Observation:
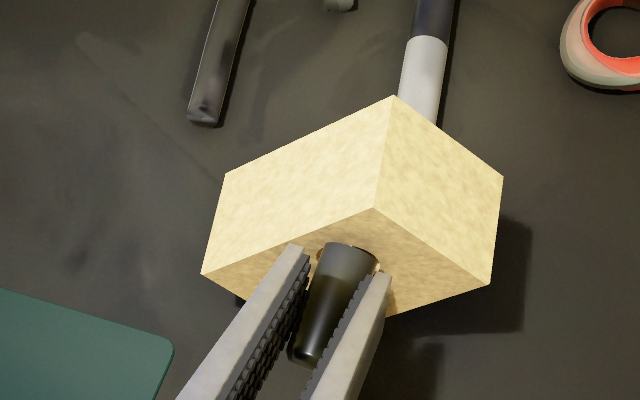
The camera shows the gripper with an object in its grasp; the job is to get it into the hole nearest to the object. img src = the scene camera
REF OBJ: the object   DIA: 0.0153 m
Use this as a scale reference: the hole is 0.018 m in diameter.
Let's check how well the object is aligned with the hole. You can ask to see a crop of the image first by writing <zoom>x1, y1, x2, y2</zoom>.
<zoom>260, 180, 470, 390</zoom>
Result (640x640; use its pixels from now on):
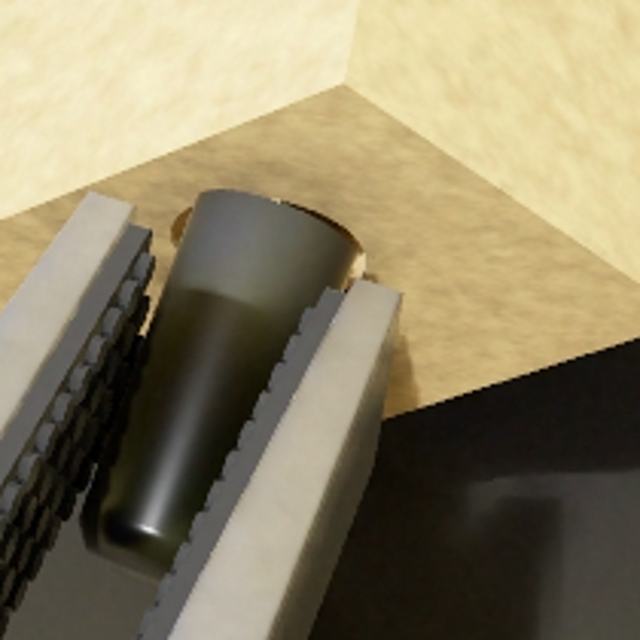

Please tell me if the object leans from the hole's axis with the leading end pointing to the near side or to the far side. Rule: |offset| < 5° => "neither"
Near side

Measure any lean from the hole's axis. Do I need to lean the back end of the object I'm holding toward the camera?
Yes.

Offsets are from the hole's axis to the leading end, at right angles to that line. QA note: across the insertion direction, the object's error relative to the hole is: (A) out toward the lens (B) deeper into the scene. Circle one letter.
A

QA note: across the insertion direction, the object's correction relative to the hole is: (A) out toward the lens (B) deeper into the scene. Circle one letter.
B

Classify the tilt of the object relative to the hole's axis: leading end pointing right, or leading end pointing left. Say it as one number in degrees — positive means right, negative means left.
+10
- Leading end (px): [275, 229]
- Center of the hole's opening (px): [268, 248]
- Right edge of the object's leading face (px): [356, 258]
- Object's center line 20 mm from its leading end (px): [197, 430]
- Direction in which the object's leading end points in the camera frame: [0.35, -0.87, 0.33]
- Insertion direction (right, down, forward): [0.17, -0.83, 0.53]
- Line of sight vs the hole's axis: 61°
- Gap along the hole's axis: 2 mm
